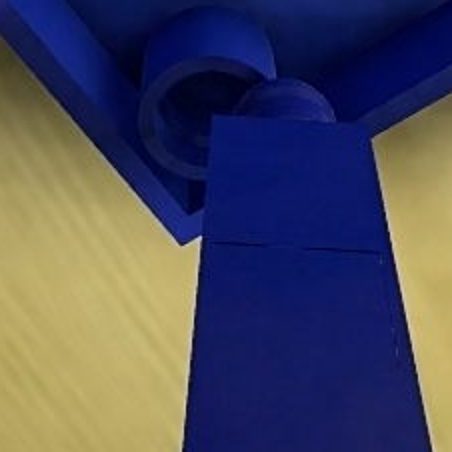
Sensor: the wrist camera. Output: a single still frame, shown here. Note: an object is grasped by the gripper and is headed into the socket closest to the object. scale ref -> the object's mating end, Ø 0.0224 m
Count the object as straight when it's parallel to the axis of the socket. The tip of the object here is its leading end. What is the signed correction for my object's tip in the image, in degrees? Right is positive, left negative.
-4°
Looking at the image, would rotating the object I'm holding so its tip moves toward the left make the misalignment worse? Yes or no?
No
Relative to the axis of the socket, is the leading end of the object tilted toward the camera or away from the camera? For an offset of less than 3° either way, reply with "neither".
neither
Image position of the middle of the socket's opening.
[210, 120]
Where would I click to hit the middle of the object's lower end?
[282, 117]
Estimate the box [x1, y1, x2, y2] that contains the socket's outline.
[154, 70, 266, 167]
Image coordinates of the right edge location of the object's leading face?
[329, 113]
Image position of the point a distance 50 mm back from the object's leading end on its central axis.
[288, 274]
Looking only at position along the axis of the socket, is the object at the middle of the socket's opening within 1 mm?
yes
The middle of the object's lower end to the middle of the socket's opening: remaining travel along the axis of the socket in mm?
1 mm
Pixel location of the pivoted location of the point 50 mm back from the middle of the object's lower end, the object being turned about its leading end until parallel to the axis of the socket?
[308, 275]
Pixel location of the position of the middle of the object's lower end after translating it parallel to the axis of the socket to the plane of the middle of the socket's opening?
[282, 115]
